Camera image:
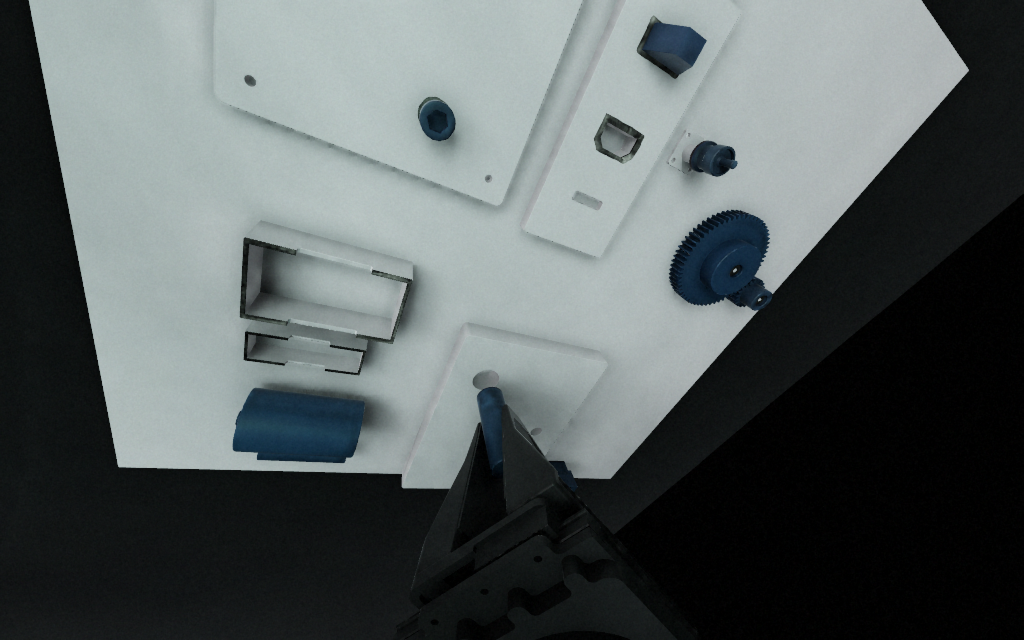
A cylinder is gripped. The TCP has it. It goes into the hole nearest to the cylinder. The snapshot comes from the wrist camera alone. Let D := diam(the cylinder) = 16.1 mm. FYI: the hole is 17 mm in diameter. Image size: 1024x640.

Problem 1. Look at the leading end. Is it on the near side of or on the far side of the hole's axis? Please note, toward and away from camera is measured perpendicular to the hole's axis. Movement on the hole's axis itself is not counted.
Near side
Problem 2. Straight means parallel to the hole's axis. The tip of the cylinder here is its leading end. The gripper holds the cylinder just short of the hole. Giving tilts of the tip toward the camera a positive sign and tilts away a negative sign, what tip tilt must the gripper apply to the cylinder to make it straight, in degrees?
+2°
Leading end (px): [489, 396]
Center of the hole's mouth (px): [486, 380]
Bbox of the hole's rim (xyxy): [472, 370, 499, 390]
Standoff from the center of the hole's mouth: 15 mm
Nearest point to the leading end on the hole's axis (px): [490, 397]
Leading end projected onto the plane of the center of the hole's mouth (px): [485, 378]
